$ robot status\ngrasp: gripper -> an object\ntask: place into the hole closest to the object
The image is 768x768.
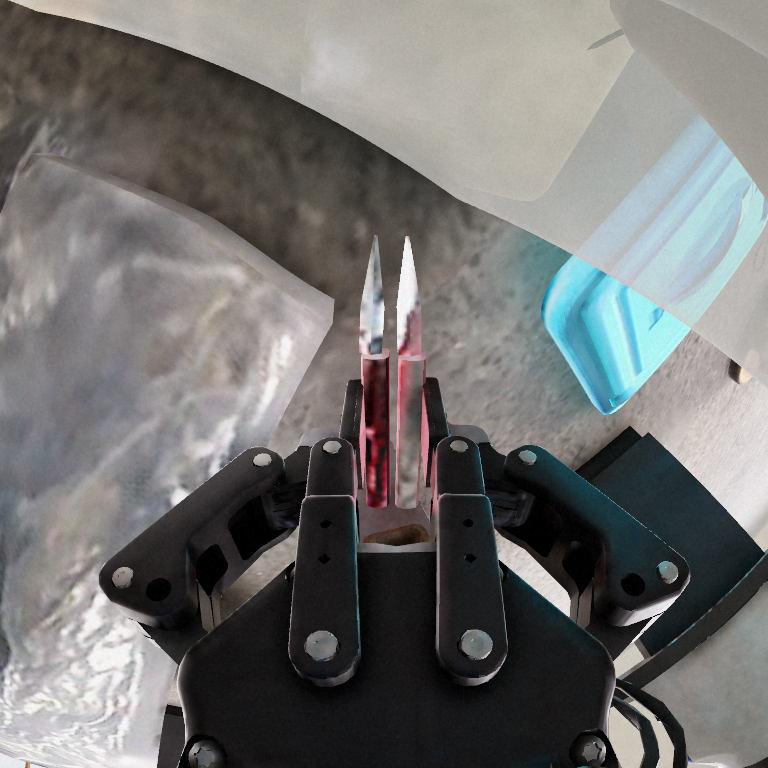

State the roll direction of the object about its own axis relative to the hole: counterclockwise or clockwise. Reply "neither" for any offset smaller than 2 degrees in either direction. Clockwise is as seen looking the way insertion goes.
Clockwise
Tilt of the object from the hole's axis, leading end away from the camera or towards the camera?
Towards
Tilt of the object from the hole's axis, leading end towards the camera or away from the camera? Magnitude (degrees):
Towards, 12 degrees
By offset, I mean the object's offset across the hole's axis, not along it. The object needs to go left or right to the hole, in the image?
Right
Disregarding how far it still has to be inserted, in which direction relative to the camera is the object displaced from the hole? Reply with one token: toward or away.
away
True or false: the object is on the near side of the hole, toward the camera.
False
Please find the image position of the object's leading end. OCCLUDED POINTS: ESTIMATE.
[392, 498]
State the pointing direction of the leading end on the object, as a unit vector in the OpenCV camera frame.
[0.00, 0.93, 0.37]
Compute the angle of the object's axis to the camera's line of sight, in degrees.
52 degrees
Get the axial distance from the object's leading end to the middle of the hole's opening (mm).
15.6 mm
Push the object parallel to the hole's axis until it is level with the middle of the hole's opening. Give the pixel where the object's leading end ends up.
[392, 520]
